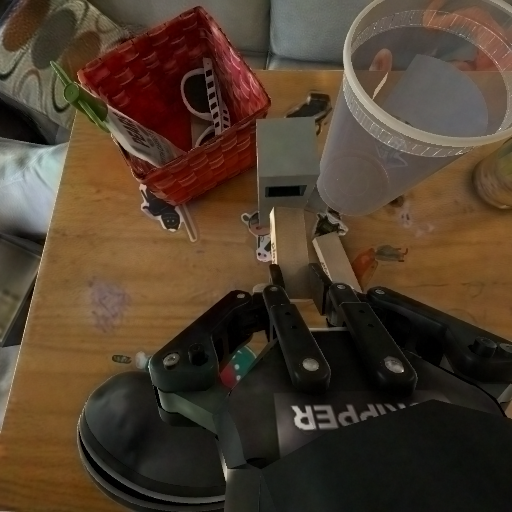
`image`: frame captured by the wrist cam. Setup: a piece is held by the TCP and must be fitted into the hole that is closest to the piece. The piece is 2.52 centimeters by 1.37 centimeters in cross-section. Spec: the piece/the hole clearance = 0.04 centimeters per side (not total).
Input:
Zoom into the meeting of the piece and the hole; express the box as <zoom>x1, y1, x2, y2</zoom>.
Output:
<zoom>190, 130, 390, 330</zoom>
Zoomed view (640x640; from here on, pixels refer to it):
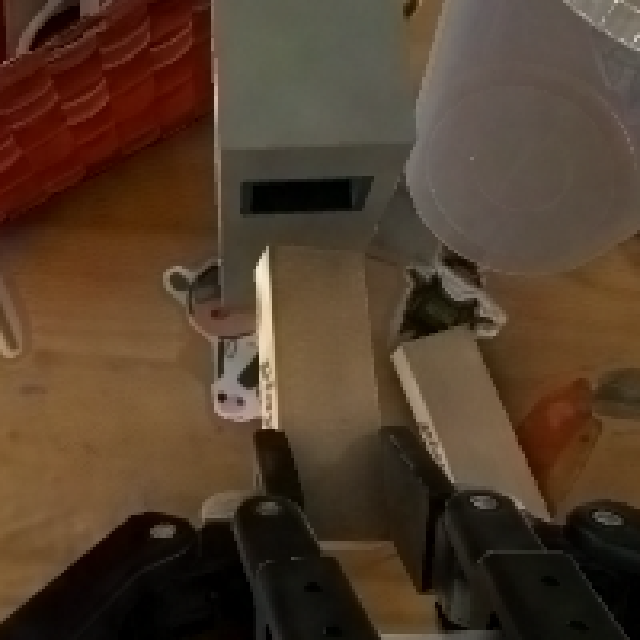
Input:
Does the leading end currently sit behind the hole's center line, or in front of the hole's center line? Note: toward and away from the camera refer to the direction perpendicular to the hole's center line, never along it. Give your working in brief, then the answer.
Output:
Leading end at [307, 261], hole at [304, 197]
Gap along the axis ≈ 10.2 mm
Pushed straight in, it lands at [305, 225]
Its miss has a component of 27.9 px away from the viewer
Scale that way ≈ 1.81 px/mm
Offset = 27.9 / 1.81 = 15.4 mm
So: behind
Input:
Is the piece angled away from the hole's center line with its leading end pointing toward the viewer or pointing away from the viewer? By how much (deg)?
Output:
away, 8 degrees
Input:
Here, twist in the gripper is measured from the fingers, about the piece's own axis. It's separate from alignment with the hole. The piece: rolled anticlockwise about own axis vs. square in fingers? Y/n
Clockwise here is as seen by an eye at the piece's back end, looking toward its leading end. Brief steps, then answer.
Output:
Across its leading end, its midline runs from [260, 257] to [352, 264]
Square in the fingers, that would run from [259, 261] to [355, 260]
So it's rolled about 10° clockwise
So: no
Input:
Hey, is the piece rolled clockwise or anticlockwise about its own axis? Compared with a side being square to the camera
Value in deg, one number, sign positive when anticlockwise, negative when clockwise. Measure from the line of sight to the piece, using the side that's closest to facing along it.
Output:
-20
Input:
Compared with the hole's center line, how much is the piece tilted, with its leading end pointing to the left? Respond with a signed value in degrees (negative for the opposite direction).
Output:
0
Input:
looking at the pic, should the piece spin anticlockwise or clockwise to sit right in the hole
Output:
anticlockwise
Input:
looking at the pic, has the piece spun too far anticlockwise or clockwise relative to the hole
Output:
clockwise
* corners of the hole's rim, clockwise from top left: [252, 184], [363, 179], [352, 208], [250, 213]
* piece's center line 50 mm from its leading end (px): [321, 443]
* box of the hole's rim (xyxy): [250, 179, 363, 213]
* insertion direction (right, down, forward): [-0.04, -0.98, 0.21]
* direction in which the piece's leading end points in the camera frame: [-0.02, -0.94, 0.34]
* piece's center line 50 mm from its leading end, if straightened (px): [320, 449]
